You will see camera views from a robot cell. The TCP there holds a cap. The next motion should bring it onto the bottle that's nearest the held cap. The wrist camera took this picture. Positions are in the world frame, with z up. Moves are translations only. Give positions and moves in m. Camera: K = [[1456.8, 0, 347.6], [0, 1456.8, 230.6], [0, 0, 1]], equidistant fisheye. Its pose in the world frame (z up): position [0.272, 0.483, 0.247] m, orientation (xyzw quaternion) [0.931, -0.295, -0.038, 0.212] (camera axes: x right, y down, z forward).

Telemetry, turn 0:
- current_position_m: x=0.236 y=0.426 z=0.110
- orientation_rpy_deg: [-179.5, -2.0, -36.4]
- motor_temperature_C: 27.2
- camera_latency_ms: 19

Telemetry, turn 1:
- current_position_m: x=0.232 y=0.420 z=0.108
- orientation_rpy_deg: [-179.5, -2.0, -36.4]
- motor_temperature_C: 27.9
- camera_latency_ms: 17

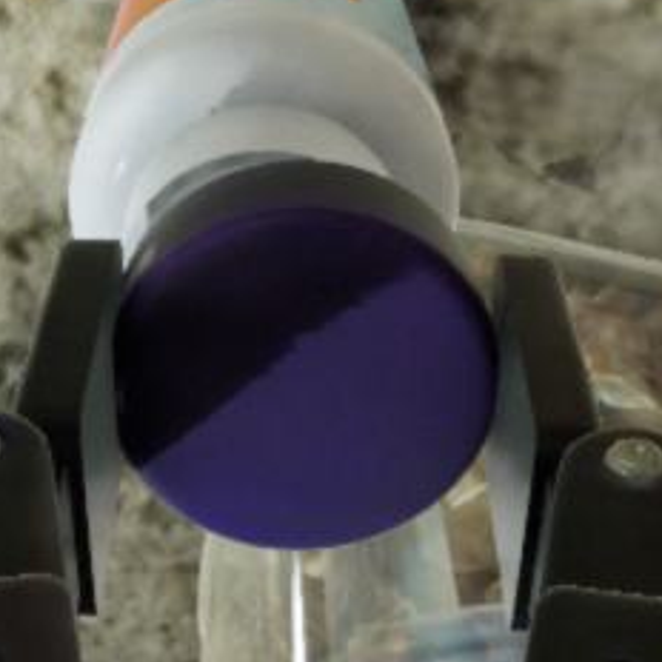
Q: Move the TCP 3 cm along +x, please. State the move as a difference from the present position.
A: x=0.030 y=0.000 z=0.000
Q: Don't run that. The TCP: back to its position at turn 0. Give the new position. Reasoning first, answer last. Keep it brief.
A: Now at x=0.232 y=0.420 z=0.108
Move by x=0.004 y=0.006 z=0.002
x: 0.232 + 0.004 = 0.236
y: 0.420 + 0.006 = 0.426
z: 0.108 + 0.002 = 0.110
So: x=0.236 y=0.426 z=0.110
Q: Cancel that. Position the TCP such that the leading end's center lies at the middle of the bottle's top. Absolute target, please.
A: x=0.229 y=0.422 z=0.099
